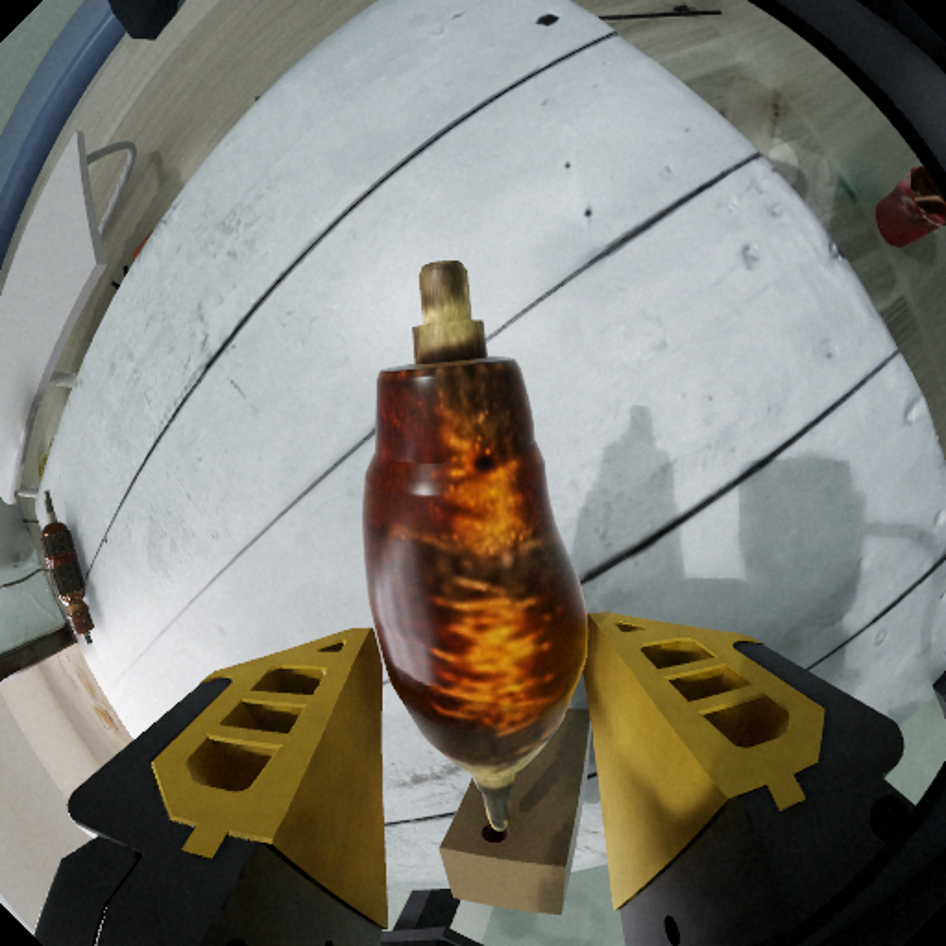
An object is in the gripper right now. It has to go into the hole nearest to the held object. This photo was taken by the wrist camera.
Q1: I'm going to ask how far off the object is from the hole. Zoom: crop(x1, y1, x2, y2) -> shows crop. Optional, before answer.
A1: crop(370, 740, 560, 930)
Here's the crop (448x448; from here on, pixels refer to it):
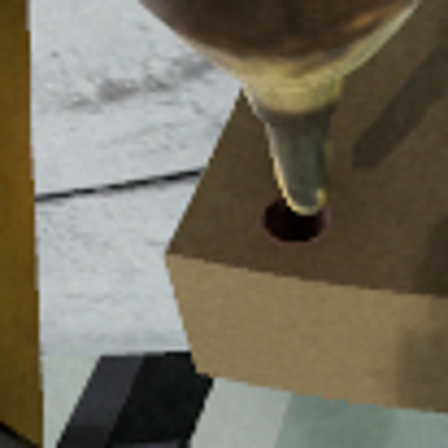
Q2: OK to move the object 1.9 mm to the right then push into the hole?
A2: No. That move goes the wrong way. Tilt the object's rear end 10° away from the viewer, pivoting on its leading end. Move the object 1.9 mm to the left. Then guide it straight in.
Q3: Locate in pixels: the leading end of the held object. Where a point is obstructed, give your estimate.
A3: (307, 198)
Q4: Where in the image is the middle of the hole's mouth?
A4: (296, 218)
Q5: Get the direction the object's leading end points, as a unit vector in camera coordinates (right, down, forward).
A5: [0.10, 0.95, 0.30]
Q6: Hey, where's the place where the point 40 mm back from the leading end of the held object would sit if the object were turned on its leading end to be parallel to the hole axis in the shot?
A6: (286, 0)
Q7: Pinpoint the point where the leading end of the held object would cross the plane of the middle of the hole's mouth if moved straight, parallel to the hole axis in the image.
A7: (309, 216)
